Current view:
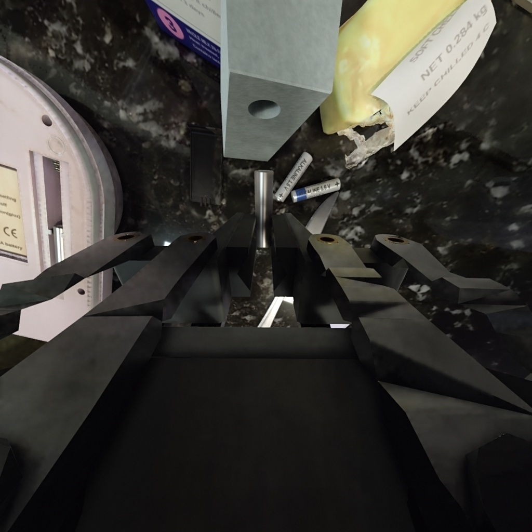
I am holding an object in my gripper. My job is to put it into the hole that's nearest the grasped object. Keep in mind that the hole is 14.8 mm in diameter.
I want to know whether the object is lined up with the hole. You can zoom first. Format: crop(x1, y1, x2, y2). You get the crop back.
crop(170, 80, 360, 270)
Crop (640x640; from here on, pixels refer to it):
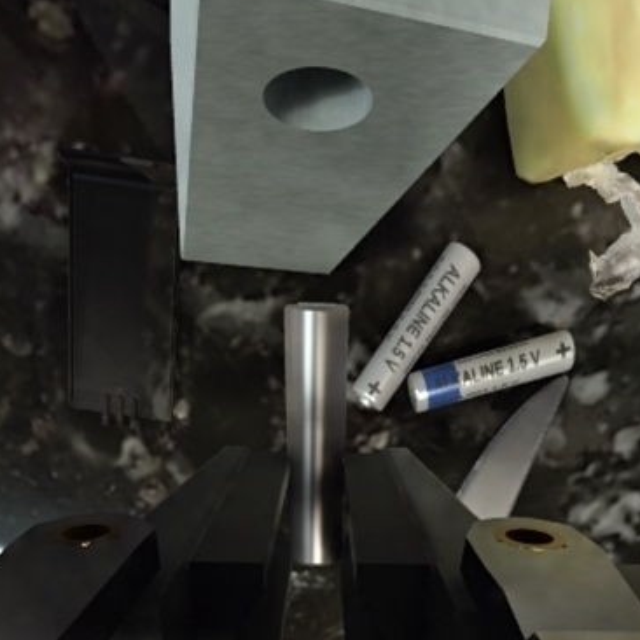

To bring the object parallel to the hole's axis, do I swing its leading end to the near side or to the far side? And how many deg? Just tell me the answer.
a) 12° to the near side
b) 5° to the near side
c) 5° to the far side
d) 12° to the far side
d

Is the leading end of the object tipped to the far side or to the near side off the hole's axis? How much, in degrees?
12° to the near side

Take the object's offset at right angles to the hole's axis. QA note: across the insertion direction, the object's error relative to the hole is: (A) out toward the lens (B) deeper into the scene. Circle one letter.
B

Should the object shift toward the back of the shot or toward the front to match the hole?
Toward the front
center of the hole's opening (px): [317, 101]
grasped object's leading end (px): [316, 303]
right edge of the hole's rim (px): [372, 103]
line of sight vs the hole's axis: 65°
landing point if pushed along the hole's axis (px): [319, 127]
